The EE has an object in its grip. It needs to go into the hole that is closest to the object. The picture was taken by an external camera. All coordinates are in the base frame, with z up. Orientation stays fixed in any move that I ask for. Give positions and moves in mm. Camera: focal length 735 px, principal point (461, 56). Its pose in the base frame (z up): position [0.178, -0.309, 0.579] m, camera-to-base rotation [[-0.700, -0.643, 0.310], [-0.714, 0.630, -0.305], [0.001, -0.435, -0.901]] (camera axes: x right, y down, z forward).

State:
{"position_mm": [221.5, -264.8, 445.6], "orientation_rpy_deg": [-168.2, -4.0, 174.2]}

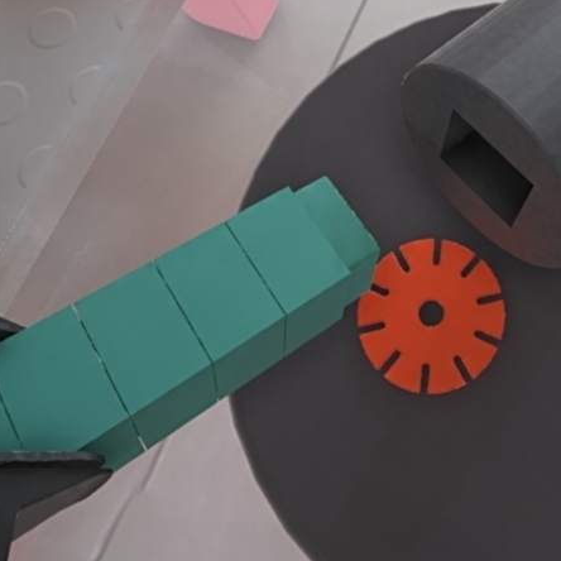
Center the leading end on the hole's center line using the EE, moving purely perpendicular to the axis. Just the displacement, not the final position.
[-10.0, -1.7, 8.2]
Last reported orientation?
[-168.2, -4.0, 174.2]
